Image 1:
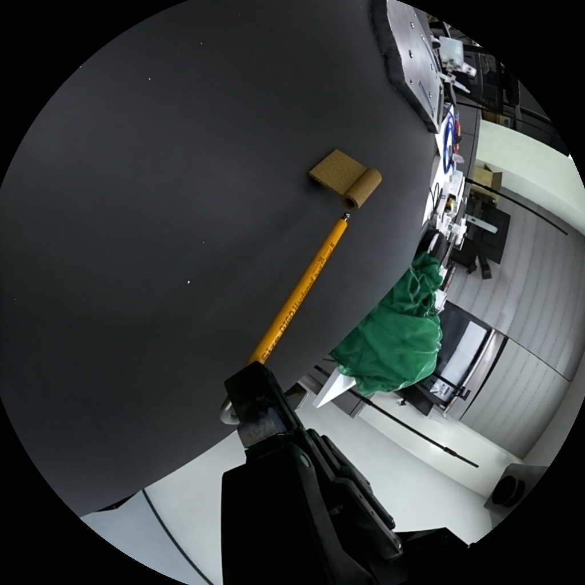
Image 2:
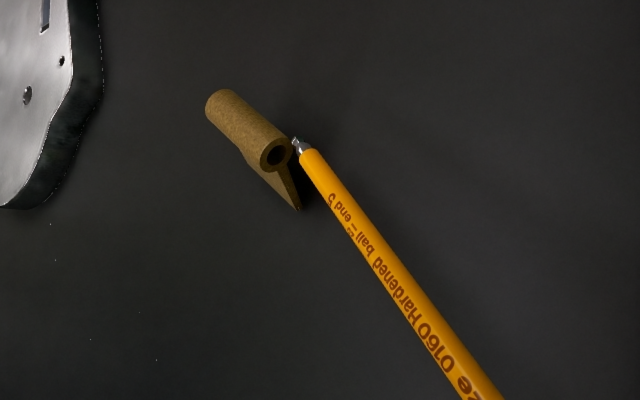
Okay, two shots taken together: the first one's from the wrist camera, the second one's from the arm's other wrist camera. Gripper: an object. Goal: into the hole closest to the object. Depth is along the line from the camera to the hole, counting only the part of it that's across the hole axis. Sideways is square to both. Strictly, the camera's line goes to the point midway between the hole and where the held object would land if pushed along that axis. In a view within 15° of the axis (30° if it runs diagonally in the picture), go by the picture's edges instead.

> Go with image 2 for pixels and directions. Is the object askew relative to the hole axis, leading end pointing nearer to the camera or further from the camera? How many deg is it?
further, 10.0°
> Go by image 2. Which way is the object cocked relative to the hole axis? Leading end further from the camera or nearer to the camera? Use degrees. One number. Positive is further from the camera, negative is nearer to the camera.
10.0
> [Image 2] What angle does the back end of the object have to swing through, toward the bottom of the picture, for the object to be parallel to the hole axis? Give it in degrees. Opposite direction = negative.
-9.5
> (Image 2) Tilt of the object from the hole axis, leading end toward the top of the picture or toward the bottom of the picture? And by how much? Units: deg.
up, 9.5°
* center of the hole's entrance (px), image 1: (349, 203)
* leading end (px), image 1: (347, 213)
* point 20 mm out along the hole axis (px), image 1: (334, 220)
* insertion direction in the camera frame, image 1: [0.62, -0.77, 0.15]
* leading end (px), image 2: (296, 139)
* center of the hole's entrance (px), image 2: (276, 155)
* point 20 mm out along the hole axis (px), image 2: (309, 185)
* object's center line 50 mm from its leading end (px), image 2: (361, 229)
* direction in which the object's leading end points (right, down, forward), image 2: [-0.42, -0.61, 0.67]
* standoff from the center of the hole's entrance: 3 mm
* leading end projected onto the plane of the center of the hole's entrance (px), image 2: (291, 135)
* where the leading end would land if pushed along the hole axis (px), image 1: (349, 211)
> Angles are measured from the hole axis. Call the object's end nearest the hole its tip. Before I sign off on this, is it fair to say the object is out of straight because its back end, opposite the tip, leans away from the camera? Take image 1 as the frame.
No
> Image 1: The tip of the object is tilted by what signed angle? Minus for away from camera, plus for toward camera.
-12.7°
